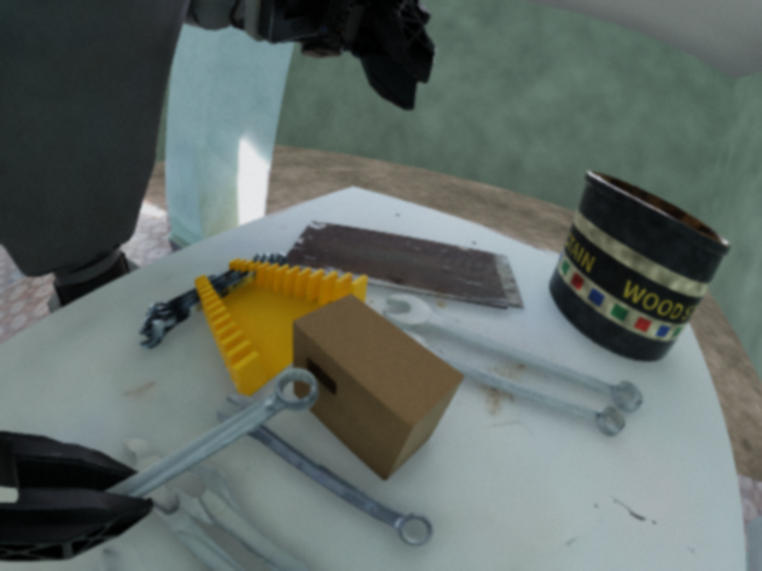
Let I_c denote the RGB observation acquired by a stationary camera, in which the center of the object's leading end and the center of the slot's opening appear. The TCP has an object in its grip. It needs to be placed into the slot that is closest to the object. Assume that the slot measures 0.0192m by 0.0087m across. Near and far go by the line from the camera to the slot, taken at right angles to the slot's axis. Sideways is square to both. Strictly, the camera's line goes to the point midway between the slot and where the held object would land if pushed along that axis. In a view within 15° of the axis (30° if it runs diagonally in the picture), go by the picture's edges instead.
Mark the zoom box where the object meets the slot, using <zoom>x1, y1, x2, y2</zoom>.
<zoom>150, 320, 360, 530</zoom>
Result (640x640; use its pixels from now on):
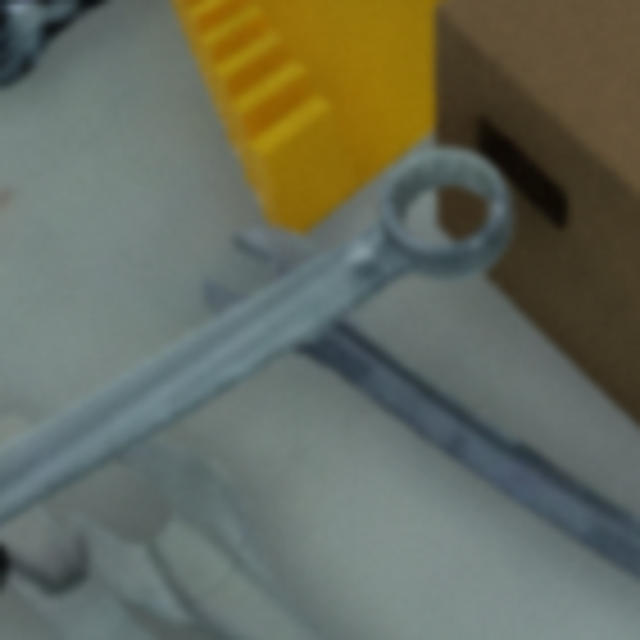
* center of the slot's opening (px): (520, 171)
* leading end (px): (500, 179)
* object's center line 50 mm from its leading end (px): (187, 374)
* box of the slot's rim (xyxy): [476, 108, 569, 234]
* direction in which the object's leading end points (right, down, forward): [0.72, -0.41, 0.56]
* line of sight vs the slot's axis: 65 degrees
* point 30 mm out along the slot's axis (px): (339, 280)
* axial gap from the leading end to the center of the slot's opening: 3.1 mm
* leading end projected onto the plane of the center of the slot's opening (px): (517, 169)
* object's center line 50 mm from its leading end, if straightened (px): (180, 365)
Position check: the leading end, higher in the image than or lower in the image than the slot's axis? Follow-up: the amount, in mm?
higher, 0.5 mm
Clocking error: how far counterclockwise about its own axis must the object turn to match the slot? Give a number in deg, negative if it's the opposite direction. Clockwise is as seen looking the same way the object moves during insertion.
1
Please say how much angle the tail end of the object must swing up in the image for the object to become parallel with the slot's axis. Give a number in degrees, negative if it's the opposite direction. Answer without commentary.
1
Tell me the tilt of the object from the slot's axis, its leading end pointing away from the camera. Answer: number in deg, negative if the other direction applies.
-8
